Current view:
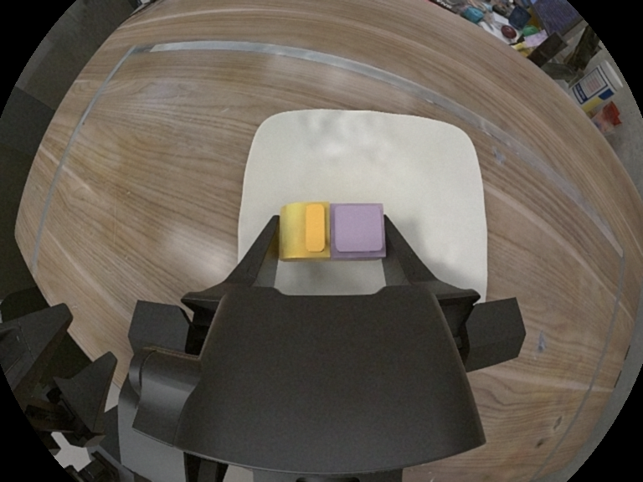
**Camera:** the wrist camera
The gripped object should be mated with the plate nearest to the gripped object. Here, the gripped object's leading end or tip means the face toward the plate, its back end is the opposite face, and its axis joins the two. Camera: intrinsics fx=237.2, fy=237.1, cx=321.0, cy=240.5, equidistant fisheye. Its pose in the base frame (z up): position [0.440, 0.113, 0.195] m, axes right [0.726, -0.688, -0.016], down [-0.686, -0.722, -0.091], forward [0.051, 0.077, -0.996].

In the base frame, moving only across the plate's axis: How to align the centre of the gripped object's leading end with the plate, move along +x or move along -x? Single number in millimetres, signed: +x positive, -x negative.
+31.6
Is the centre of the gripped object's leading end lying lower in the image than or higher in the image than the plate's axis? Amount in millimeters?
lower, 9.3 mm
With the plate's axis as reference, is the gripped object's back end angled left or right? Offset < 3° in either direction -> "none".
none
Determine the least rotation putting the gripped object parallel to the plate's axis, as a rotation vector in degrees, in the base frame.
[4, -2, 0]
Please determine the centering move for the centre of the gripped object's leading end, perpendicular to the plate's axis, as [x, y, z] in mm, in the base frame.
[31.6, -17.1, 0.0]
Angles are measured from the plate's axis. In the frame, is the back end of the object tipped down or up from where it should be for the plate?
up
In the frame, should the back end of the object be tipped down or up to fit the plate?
down
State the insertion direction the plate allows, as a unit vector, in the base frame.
[0.00, 0.00, -1.00]
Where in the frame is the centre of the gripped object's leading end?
(329, 238)
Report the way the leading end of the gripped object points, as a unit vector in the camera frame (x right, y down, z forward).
[0.03, 0.16, 0.99]
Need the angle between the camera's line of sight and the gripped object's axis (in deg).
10°
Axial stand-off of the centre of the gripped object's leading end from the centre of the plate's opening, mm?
Unclear from nearly end-on: roughly 0 to 17 mm. A side view would settle it.
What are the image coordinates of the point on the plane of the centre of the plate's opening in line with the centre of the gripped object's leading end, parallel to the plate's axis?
(329, 240)
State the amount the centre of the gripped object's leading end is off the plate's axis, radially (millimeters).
35.9 mm
